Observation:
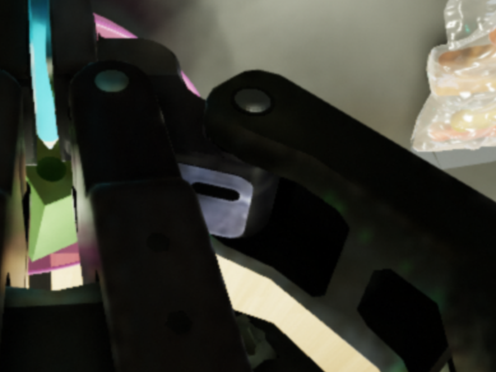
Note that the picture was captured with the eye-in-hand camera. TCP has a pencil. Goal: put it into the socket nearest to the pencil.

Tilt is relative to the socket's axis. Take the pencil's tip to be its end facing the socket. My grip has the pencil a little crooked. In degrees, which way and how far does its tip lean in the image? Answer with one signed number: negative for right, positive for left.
-5°
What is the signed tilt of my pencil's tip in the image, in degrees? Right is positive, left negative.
5°
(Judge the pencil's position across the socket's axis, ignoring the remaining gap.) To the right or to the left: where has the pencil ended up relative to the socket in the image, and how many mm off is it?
To the left, 1.9 mm
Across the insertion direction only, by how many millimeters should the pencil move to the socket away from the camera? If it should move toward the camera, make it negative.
+3.2 mm
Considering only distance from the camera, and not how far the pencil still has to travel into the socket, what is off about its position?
It is too close to the camera
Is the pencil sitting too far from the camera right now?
No
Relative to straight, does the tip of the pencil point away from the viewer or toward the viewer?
away
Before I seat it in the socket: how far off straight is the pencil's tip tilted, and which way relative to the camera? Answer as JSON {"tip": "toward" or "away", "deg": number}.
{"tip": "away", "deg": 19}
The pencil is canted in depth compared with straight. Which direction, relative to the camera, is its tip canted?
Away from the camera
